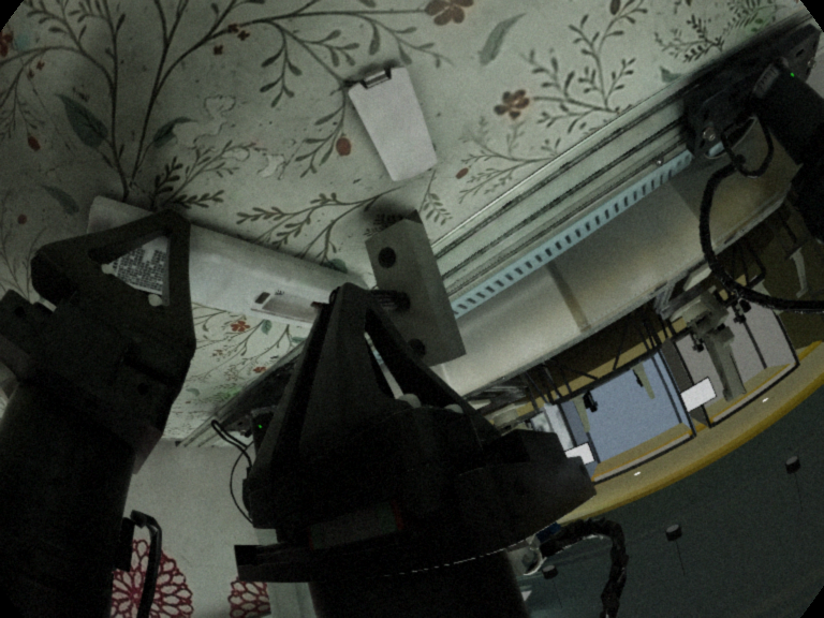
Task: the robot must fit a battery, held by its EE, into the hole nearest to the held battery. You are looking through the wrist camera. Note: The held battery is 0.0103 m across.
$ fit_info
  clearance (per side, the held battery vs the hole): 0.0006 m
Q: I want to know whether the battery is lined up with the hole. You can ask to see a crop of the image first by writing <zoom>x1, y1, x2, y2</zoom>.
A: <zoom>330, 250, 440, 360</zoom>
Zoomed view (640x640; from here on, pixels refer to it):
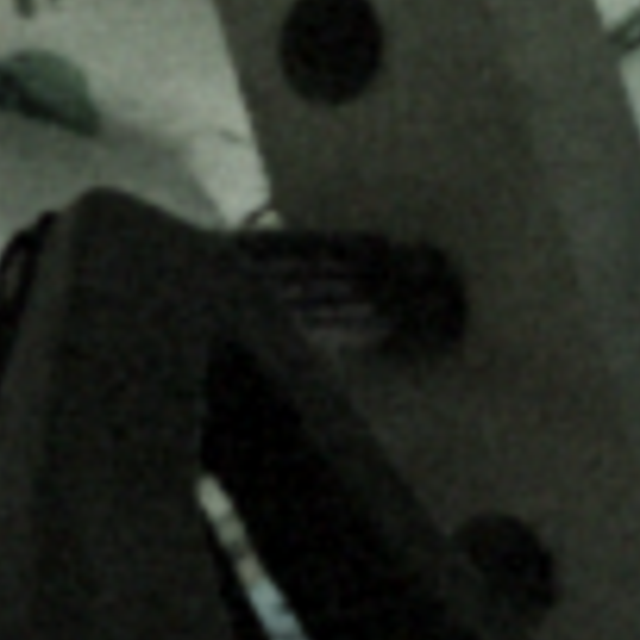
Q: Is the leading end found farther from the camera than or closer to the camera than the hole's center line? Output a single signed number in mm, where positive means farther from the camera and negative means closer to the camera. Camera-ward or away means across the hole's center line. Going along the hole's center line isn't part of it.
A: 3
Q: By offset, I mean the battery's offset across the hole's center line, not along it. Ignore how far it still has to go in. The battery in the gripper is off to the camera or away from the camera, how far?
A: Away from the camera, 3 mm.
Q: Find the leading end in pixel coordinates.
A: (362, 286)
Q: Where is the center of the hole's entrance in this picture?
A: (411, 305)
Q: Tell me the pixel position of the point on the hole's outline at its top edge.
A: (408, 240)
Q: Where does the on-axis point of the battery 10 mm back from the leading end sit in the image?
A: (300, 287)
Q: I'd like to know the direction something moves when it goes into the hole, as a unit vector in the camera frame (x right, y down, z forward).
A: [0.52, -0.05, 0.85]
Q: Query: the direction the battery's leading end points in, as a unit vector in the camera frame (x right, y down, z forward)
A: [0.47, -0.04, 0.88]
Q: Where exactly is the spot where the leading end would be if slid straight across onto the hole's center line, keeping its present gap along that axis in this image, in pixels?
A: (394, 306)
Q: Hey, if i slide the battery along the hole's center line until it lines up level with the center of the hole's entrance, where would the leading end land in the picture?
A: (380, 285)
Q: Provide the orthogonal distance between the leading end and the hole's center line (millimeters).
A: 4
